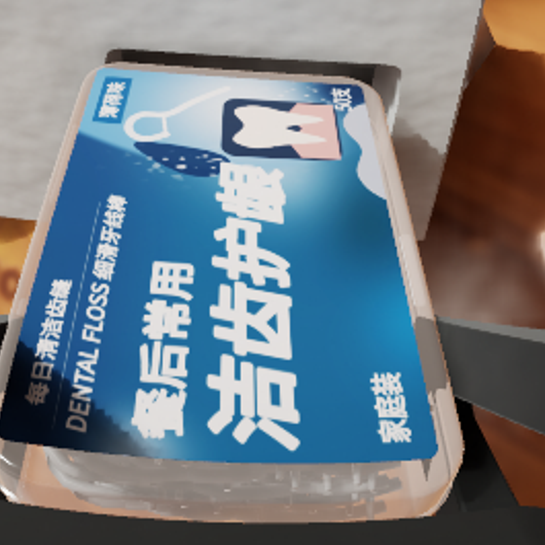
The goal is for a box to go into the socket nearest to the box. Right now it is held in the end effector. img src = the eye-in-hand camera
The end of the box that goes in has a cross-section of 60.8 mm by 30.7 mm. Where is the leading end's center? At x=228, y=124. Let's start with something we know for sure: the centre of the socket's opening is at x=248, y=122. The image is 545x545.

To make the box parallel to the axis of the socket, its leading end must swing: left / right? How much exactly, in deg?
0 deg
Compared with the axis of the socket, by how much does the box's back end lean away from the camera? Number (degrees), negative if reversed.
0
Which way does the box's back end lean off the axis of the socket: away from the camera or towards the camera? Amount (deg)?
0 deg
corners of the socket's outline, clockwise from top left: x=99, y=46, x=405, y=65, x=381, y=185, x=106, y=171
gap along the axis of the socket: 2 mm
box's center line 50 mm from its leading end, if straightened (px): x=222, y=309
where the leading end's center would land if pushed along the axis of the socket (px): x=228, y=120
